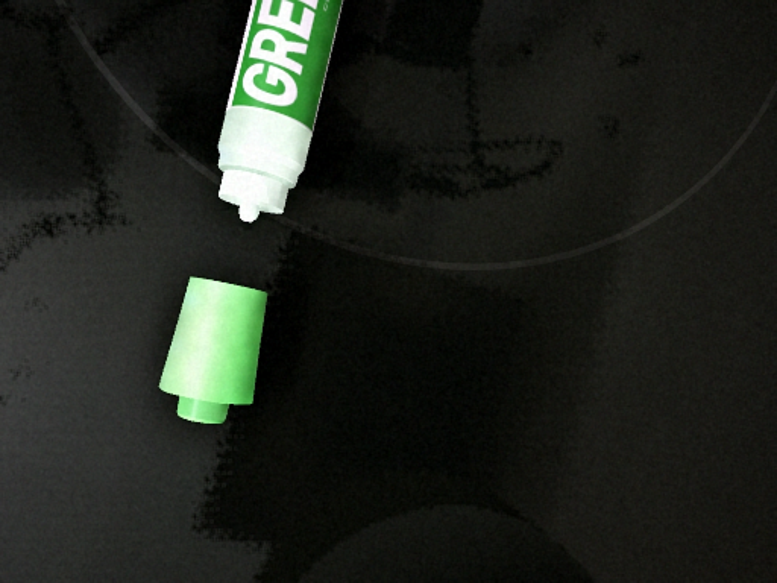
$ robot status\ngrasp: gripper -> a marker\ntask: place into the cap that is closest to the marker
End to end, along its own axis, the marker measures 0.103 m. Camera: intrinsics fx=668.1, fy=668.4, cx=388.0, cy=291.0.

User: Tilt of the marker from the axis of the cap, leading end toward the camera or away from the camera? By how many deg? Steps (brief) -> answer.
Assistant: Leading end at (246, 221)
30 mm back along its center line: (279, 82)
If it were straight, that would be at (276, 81)
The difference has a component of 0.4 px toward the camera
At about 1.62 px/mm, that's 0.4 / 1.62 = 0.2 mm
Its rear end leans asin(0.2 / 30) = 0° that way
Answer: 0 deg
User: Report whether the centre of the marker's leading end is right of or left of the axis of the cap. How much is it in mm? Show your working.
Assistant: Leading end at (246, 221), cap at (229, 285)
Gap along the axis ≈ 13.4 mm
Pushed straight in, it lands at (233, 285)
Its miss has a component of 3.6 px right
Scale that way ≈ 5.01 px/mm
Offset = 3.6 / 5.01 = 0.7 mm
Answer: 0.7 mm right
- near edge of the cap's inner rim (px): (229, 283)
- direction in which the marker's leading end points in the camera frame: [-0.21, 0.97, -0.07]
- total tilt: 1 deg
